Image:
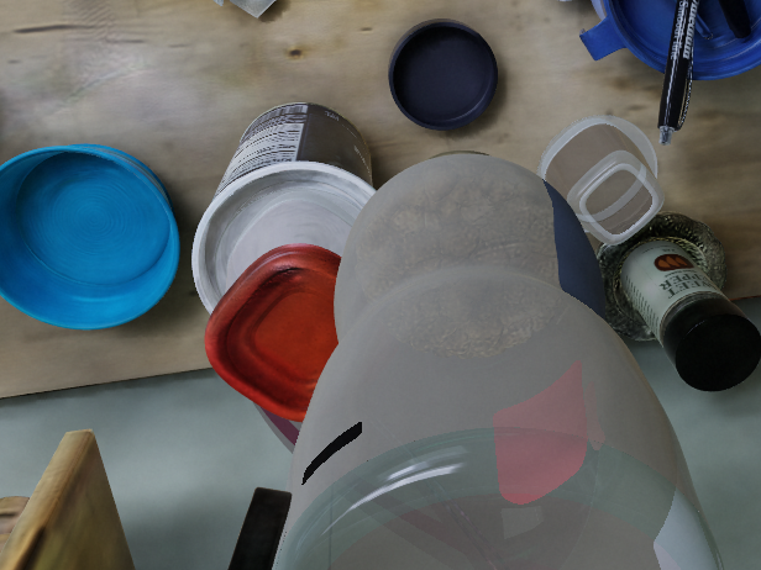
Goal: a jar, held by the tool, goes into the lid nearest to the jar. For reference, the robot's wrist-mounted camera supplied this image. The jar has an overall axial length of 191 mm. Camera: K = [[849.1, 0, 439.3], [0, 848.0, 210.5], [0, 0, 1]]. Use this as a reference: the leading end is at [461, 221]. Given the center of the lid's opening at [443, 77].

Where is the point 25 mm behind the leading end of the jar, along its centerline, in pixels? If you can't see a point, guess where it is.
[463, 249]
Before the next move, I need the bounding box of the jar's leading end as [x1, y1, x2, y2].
[385, 150, 535, 288]
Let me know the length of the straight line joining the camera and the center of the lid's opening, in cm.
50.4 cm
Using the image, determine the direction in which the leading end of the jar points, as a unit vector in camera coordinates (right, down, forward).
[-0.01, -0.38, 0.93]
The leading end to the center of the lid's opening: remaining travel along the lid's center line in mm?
Unclear when looking along the axis: roughly 165 to 217 mm. A look from the side would settle it.
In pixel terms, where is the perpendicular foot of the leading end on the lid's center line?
[495, 186]
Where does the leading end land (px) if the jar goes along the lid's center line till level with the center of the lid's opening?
[422, 100]
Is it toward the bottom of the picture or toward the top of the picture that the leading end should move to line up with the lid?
up
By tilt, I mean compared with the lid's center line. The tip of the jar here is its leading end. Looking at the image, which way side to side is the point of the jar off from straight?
Right
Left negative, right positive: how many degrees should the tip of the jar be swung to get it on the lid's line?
-5°
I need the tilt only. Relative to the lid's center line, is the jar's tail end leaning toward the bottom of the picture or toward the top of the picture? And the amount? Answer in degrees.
1° down
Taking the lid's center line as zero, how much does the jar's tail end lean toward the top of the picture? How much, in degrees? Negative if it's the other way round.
-1
